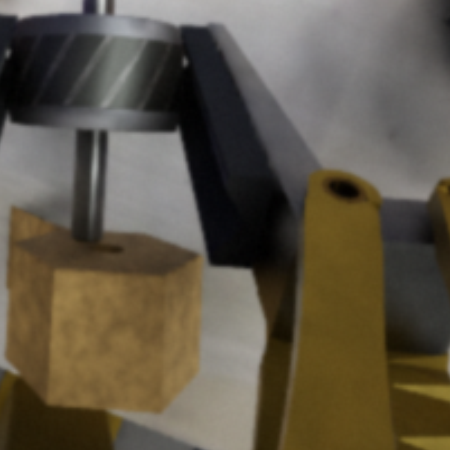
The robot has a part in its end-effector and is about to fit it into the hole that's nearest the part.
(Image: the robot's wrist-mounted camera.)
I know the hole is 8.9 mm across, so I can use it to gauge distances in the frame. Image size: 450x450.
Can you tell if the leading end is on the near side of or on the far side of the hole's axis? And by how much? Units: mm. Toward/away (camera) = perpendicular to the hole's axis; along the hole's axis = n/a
Hard to tell from this view: probably between 10.0 mm to the near side and 1.0 mm to the far side. I'd look again from closer, or from another side.
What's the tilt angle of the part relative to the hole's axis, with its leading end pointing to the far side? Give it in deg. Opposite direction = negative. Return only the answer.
0.0
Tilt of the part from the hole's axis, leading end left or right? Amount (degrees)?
0.3° left
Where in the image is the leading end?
(86, 239)
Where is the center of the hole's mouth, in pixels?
(106, 248)
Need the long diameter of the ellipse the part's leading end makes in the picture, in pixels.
32
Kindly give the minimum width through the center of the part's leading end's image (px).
7
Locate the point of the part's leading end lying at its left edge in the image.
(70, 238)
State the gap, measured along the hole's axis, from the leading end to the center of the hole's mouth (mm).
2.9
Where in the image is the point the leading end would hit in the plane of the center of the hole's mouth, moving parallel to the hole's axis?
(86, 250)
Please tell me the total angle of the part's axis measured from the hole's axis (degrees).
0.3
